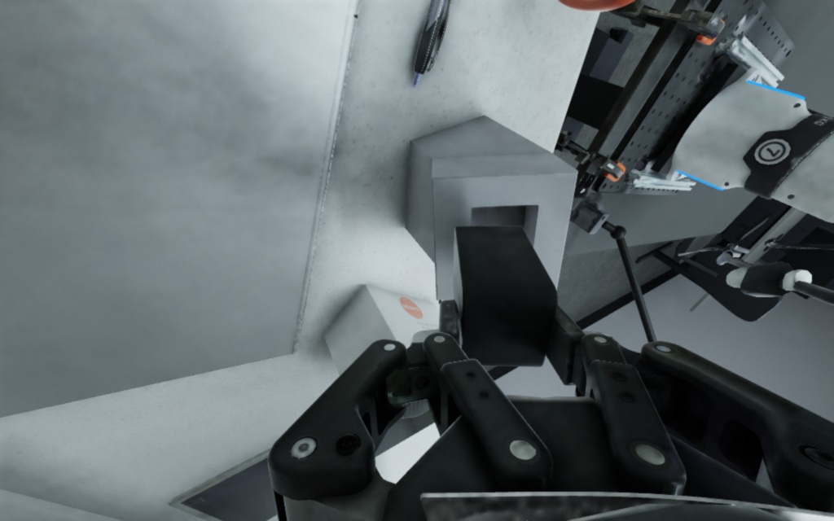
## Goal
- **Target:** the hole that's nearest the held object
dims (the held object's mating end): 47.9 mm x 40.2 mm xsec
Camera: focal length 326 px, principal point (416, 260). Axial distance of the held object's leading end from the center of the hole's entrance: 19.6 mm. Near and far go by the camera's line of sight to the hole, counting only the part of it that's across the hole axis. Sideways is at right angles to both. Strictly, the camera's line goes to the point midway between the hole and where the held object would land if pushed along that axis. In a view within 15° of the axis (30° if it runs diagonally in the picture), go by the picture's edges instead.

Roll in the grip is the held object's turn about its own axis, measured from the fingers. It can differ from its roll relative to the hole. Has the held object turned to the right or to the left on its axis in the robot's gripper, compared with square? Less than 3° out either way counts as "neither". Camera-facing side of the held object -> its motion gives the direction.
neither
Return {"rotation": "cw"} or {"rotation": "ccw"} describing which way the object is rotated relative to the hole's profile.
{"rotation": "cw"}
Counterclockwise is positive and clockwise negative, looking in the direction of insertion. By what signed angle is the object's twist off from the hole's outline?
-2°
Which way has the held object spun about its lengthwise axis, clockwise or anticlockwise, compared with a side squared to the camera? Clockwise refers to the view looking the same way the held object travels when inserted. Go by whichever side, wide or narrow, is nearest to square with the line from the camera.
clockwise
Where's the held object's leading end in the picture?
(484, 255)
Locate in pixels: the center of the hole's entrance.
(502, 241)
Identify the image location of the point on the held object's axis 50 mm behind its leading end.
(496, 302)
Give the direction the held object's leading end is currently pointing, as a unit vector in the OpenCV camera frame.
[0.05, -0.50, 0.86]
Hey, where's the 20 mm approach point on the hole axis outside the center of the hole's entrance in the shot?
(507, 254)
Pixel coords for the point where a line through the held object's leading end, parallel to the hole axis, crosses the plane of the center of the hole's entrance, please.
(480, 242)
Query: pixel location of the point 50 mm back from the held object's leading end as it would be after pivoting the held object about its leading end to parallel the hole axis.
(496, 301)
